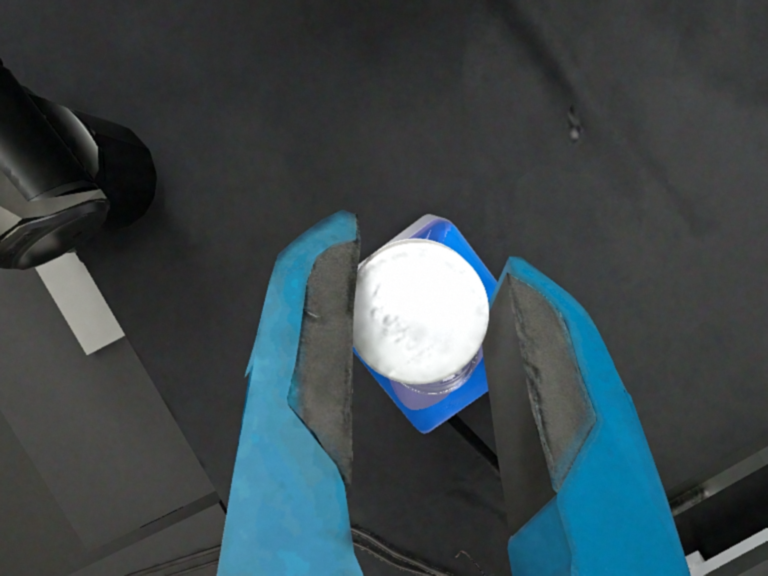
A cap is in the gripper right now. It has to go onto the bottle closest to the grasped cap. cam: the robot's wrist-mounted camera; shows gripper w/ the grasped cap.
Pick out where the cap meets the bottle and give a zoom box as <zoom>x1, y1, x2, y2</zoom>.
<zoom>280, 130, 580, 430</zoom>
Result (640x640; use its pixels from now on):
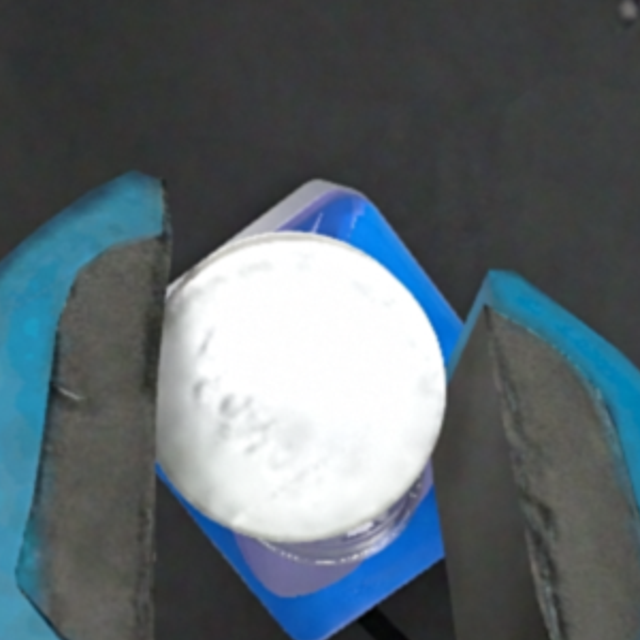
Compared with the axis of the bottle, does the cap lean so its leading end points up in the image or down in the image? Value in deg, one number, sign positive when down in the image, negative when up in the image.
+2
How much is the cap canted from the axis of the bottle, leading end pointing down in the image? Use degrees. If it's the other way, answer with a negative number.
+2
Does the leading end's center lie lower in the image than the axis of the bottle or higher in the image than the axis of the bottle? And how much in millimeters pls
higher, 19.9 mm
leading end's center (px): [287, 371]
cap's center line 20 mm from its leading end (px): [290, 391]
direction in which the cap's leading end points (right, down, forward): [0.03, -0.10, 0.99]
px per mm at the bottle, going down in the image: 5.9
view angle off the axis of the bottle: 14 deg
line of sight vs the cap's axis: 7 deg
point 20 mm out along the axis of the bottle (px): [327, 504]
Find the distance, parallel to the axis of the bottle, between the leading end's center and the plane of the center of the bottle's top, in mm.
Can't tell exactly from nearly end-on: roughly 7 to 28 mm. A side view would help.
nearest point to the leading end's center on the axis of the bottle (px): [327, 505]
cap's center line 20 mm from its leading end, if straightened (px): [289, 397]
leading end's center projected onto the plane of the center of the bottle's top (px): [285, 350]
